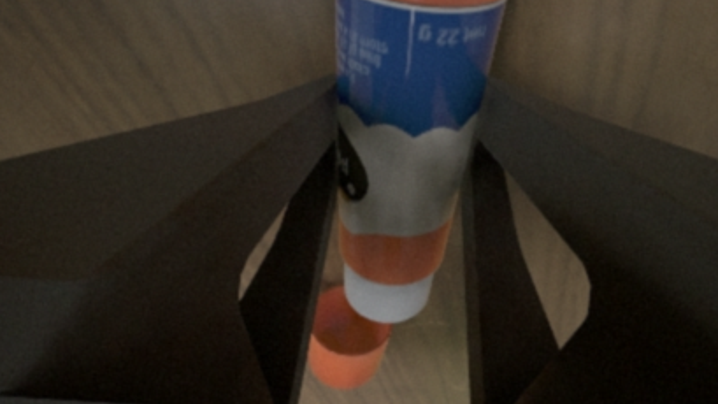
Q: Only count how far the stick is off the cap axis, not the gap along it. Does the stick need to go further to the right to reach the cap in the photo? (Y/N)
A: N
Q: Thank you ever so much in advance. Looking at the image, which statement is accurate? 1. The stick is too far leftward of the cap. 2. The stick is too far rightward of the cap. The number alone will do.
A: 2
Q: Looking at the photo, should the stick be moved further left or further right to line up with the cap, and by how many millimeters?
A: Further left, 9 mm
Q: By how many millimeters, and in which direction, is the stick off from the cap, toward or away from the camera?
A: 2 mm toward the camera
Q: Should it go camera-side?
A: No.
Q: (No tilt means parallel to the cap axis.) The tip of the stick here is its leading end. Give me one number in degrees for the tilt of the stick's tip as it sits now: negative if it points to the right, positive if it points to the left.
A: -5°
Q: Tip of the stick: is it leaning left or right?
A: Right.
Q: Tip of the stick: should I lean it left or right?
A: Left.
